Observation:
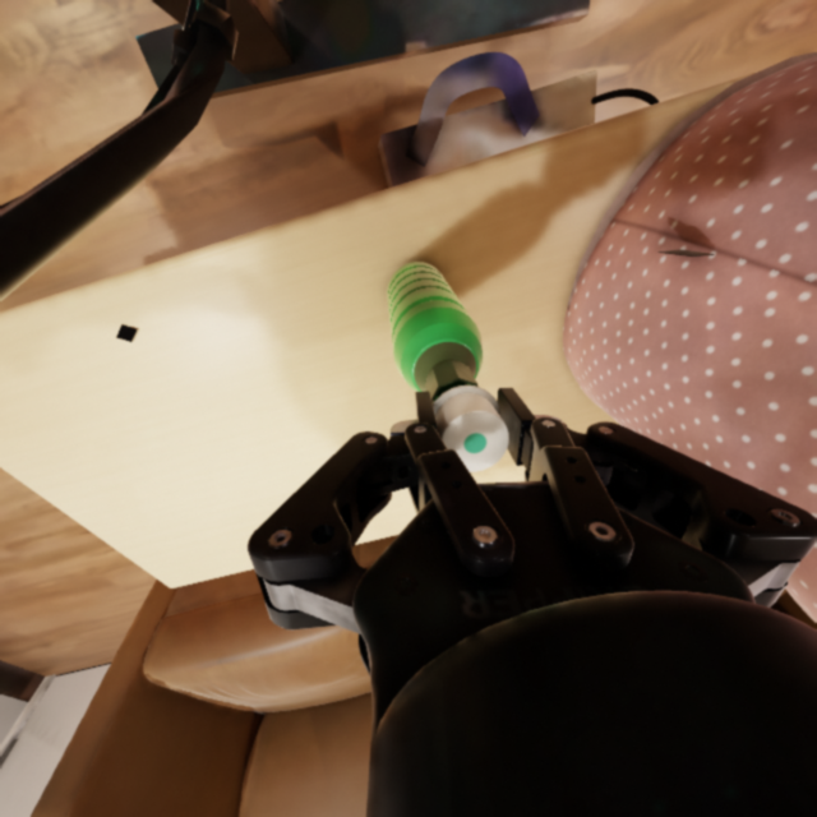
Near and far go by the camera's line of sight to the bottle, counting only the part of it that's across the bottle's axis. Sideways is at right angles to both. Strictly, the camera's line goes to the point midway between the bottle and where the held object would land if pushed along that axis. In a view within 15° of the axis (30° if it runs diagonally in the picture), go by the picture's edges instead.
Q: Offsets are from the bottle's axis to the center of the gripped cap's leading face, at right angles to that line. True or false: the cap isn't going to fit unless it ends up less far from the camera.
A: False
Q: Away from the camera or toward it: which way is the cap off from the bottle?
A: toward
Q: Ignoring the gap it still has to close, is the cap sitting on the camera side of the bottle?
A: Yes
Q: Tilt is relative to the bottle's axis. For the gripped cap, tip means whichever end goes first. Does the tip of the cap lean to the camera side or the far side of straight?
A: It leans to the far side, by 11°.
